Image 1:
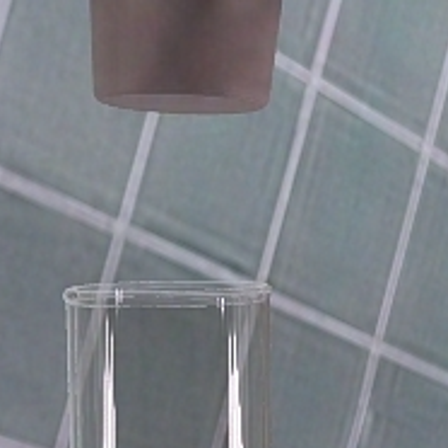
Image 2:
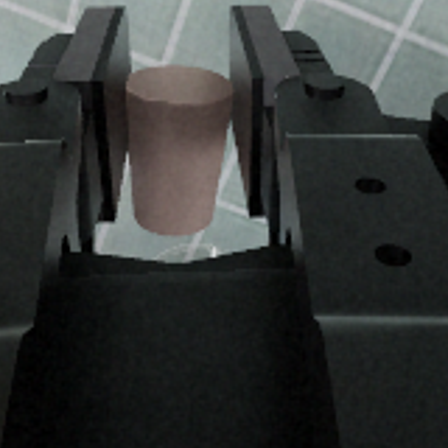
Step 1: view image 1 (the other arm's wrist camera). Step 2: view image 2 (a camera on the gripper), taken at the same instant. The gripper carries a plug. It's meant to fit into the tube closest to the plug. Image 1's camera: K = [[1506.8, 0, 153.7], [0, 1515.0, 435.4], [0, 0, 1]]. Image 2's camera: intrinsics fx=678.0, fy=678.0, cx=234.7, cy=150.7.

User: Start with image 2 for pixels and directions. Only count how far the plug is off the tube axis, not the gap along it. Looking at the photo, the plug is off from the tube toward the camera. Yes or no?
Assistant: Yes
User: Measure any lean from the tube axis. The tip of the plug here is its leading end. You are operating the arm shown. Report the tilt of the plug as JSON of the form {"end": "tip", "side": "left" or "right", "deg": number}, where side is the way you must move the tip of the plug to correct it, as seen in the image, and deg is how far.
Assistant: {"end": "tip", "side": "right", "deg": 4.6}
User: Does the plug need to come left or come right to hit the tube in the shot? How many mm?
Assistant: Right, 3.9 mm
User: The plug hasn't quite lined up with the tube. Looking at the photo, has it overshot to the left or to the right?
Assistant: It has overshot to the left.
